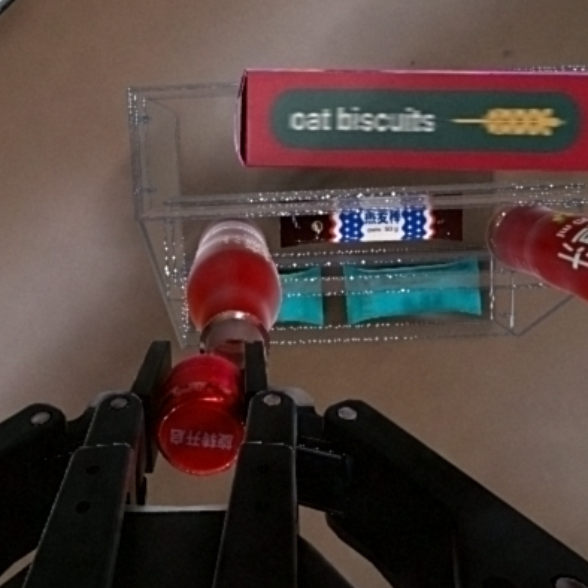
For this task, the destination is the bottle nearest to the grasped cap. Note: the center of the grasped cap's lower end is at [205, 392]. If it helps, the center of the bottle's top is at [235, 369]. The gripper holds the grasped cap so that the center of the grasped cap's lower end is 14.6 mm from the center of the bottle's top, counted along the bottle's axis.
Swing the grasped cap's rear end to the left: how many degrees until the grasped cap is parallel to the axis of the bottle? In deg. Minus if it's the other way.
+1
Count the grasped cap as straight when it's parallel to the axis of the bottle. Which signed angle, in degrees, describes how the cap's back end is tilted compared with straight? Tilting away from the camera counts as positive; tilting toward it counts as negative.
+6°
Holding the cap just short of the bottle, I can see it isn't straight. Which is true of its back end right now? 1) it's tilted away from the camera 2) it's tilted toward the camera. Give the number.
1
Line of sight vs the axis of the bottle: 29°
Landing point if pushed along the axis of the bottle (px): [207, 368]
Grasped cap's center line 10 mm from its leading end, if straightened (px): [203, 411]
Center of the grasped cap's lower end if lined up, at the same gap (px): [235, 393]
